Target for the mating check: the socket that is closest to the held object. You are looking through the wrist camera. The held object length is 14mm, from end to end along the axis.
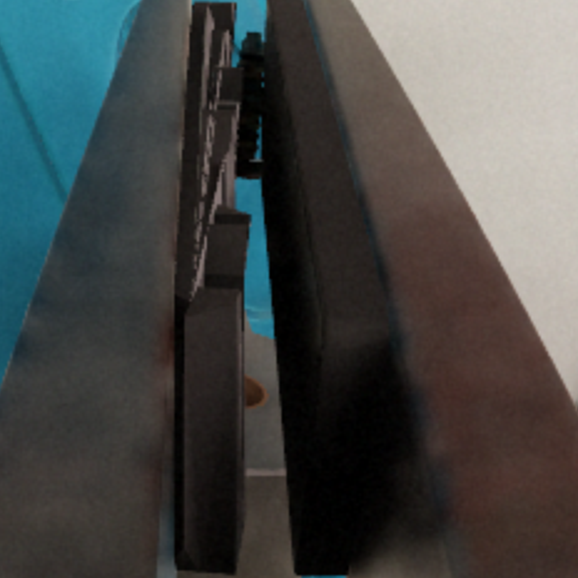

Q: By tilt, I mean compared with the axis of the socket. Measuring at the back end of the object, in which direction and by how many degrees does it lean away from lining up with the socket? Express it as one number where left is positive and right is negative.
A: +7°
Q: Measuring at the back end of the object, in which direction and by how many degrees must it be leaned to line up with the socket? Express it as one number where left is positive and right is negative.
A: -7°
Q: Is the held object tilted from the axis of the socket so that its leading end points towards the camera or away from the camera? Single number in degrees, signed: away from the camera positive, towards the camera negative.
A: -13
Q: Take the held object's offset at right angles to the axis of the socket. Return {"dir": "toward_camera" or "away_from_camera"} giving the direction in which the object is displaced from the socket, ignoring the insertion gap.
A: {"dir": "away_from_camera"}
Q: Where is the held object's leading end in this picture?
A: (240, 178)
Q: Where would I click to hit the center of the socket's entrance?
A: (230, 388)
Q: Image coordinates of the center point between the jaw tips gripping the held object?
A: (242, 85)
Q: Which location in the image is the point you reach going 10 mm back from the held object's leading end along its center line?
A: (253, 71)
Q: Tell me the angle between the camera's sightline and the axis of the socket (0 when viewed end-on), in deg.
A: 58
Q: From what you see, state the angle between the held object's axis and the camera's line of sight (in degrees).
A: 84
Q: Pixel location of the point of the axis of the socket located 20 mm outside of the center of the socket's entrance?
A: (278, 205)
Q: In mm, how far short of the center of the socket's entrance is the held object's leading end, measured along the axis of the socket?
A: 20.6 mm
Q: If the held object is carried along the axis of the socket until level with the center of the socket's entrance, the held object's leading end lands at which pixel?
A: (196, 363)
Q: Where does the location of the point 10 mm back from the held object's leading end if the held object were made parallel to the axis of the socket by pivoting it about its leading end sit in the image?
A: (264, 76)
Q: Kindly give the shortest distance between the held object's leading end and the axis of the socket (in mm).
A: 5.1
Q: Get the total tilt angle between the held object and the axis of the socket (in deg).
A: 15
